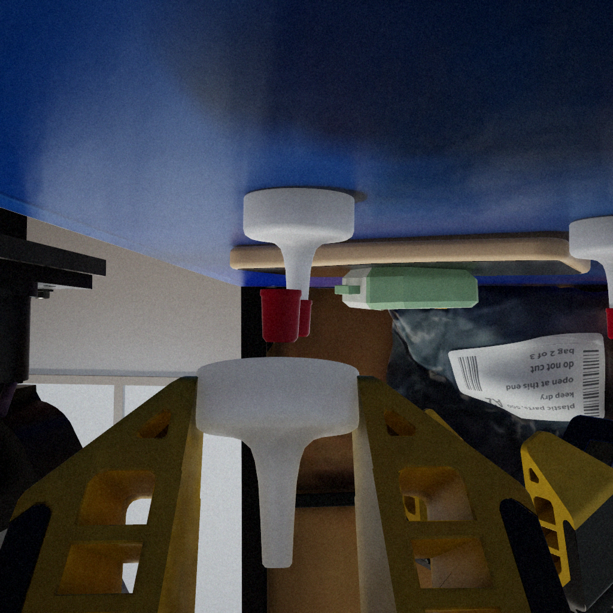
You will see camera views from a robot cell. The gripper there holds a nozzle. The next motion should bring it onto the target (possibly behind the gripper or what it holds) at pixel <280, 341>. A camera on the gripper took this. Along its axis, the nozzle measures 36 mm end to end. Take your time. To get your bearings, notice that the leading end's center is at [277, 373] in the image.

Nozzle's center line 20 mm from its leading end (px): [277, 477]
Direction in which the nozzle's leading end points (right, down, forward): [-0.01, -0.96, 0.28]
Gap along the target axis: 6.2 mm
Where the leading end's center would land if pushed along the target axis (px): [278, 342]
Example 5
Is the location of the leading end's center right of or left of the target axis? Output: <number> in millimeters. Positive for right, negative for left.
-0.4
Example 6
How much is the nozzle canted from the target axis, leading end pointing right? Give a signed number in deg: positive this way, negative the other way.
-1
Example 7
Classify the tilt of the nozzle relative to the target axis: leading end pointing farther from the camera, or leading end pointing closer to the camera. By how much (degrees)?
15° farther
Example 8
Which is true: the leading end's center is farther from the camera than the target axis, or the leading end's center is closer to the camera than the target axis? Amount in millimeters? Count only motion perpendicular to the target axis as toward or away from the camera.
Can't tell exactly from this view: probably between 25.0 mm closer and 4.0 mm farther. I'd look again from closer, or from another side.
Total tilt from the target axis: 15°
